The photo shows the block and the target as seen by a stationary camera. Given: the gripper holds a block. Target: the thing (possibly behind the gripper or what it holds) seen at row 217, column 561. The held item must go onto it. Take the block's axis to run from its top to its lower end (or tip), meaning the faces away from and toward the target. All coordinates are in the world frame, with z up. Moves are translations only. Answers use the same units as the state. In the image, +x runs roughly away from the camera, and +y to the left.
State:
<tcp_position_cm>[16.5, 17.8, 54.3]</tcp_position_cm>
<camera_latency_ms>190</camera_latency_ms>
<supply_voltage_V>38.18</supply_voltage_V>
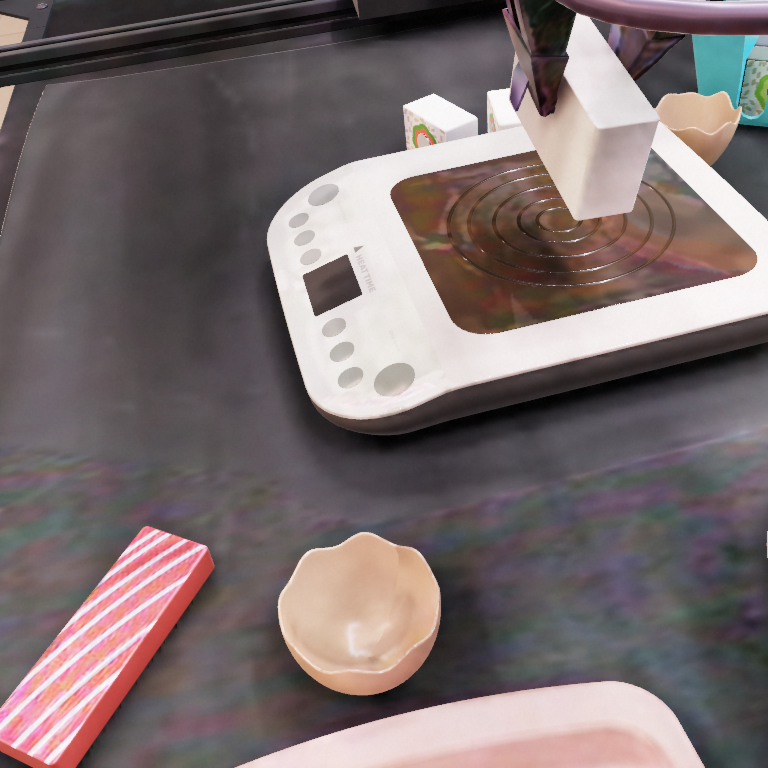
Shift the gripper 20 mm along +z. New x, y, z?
[16.5, 17.8, 56.3]

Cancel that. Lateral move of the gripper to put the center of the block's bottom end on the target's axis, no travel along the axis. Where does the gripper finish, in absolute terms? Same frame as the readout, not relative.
[18.2, 17.9, 54.3]
